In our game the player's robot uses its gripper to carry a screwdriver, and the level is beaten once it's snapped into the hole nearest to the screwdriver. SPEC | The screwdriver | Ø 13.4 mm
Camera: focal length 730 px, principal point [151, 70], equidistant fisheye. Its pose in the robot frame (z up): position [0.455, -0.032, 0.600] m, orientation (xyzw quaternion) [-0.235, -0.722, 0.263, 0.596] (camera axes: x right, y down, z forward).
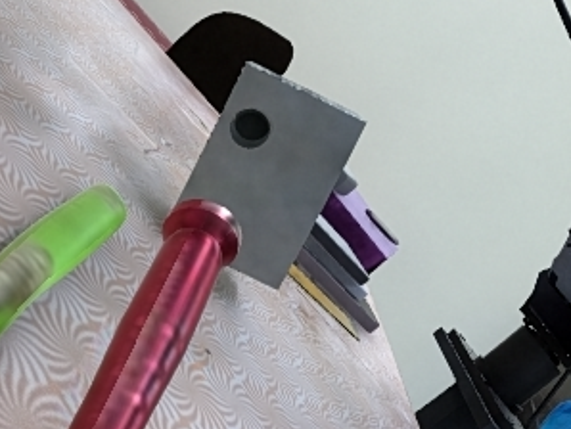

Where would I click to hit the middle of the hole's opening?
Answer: [249, 128]
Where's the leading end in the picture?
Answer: [205, 227]
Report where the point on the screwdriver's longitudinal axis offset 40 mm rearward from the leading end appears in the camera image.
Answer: [120, 402]
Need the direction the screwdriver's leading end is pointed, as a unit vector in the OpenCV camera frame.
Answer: [0.34, -0.42, 0.84]
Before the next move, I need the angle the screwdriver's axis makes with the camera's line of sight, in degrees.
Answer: 41°
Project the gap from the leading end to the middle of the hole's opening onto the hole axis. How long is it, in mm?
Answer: Can't tell exactly when looking along the axis: roughly 122 to 149 mm. A look from the side would settle it.
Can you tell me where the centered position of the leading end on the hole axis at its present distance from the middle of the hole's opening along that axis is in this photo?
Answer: [211, 213]
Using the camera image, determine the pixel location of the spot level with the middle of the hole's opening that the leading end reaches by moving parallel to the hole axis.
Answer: [246, 135]
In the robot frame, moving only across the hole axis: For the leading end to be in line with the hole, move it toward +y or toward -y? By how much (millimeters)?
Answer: -y, 1.2 mm
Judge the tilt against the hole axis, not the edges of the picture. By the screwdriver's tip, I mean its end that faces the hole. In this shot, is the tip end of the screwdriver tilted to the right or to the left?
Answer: It's tilted to the right.
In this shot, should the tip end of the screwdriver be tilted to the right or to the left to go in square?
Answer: It should be tilted to the left.
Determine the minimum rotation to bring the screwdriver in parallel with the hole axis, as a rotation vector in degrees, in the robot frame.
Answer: [0, -23, -11]
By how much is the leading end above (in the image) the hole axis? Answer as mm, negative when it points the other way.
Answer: -2.6
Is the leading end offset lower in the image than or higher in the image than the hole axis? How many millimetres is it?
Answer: lower, 2.6 mm
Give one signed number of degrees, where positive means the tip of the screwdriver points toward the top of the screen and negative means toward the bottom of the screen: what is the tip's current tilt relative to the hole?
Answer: 23
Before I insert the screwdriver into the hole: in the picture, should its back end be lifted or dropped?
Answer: Lifted
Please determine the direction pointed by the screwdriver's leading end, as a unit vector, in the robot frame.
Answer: [-0.90, -0.18, 0.40]
